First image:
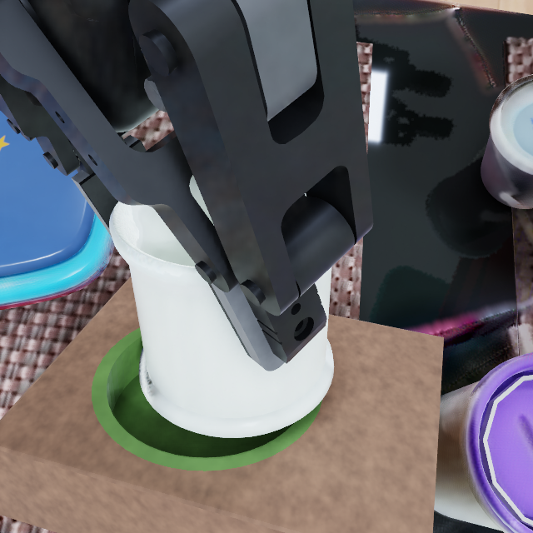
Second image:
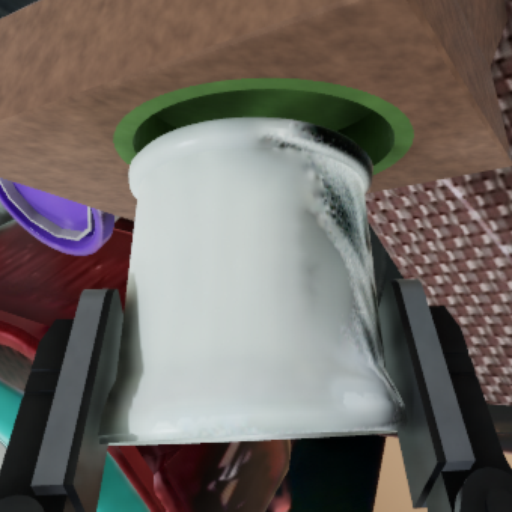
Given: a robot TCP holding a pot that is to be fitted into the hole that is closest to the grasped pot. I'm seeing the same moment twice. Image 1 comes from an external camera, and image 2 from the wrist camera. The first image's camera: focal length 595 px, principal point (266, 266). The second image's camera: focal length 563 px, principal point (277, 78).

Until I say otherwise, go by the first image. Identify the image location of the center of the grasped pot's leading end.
(236, 365)
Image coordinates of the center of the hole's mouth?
(209, 378)
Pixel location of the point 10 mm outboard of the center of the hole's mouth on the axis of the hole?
(209, 355)
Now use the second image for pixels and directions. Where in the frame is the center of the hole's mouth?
(264, 150)
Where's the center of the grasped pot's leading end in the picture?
(251, 172)
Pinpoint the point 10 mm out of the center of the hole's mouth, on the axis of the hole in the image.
(264, 186)
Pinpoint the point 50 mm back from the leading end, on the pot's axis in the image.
(252, 379)
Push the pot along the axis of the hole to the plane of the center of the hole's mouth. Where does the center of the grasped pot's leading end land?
(251, 162)
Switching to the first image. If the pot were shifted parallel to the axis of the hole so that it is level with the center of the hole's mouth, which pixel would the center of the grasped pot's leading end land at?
(236, 371)
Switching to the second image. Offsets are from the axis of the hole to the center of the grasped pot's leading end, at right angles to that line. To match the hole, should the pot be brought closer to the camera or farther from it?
Closer
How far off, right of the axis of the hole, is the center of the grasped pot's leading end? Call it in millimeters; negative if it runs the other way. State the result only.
-3.4
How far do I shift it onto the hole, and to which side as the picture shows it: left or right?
3.4 mm to the right
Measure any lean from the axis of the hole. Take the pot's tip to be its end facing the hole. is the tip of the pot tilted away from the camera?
yes
